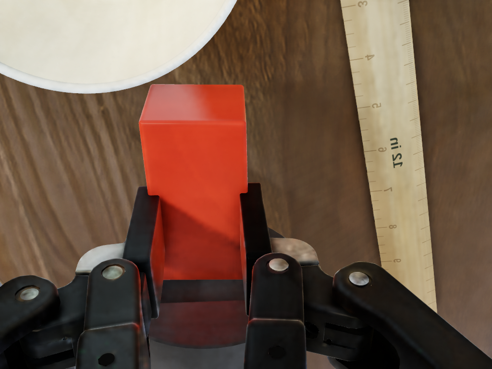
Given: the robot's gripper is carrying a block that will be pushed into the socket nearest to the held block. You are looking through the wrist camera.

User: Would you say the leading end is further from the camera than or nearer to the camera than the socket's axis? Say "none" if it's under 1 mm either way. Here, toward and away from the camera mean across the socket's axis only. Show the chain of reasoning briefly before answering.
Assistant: Leading end at (205,253), socket at (206,269)
Gap along the axis ≈ 11.4 mm
Pushed straight in, it lands at (206,278)
Its miss has a component of 8.9 px nearer to the camera
Scale that way ≈ 1.8 px/mm
Offset = 8.9 / 1.8 = 4.9 mm
Answer: nearer

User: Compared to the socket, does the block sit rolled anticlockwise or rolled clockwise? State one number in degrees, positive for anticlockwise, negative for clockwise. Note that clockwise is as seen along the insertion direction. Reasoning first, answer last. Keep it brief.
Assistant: Across its leading end, its midline runs from (162,253) to (248,253)
Matched to the socket, that would run from (162,255) to (248,251)
So it's rolled about 3° clockwise
Answer: -3

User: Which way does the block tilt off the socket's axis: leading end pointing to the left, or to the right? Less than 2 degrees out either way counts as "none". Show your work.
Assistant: Leading end at (205,253)
50 mm back along its center line: (202,122)
If it were straight, that would be at (204,121)
The difference has a component of 1.7 px to the left
At about 3.32 px/mm, that's 1.7 / 3.32 = 0.5 mm
Its back end leans asin(0.5 / 50) = 1° that way, so its leading end points to the right
Answer: none

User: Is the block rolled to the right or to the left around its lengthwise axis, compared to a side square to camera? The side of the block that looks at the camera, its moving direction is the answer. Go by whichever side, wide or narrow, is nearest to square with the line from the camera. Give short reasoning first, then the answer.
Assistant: Across its leading end, its midline runs from (162,253) to (248,253)
Square to the camera, that would run from (162,255) to (248,252)
So it's rolled about 3° to the left
Answer: left

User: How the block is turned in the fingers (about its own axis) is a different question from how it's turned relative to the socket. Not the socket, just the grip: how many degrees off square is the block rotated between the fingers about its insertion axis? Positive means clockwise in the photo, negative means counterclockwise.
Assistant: 2°

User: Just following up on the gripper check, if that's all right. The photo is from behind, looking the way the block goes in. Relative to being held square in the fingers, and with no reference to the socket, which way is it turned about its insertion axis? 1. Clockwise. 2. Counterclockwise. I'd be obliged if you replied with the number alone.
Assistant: 1

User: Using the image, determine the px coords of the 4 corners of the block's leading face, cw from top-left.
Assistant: (166,229), (247,229), (249,280), (158,281)

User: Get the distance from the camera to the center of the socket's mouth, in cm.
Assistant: 20.9 cm

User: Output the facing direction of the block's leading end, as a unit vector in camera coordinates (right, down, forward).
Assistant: [-0.02, 0.86, 0.52]
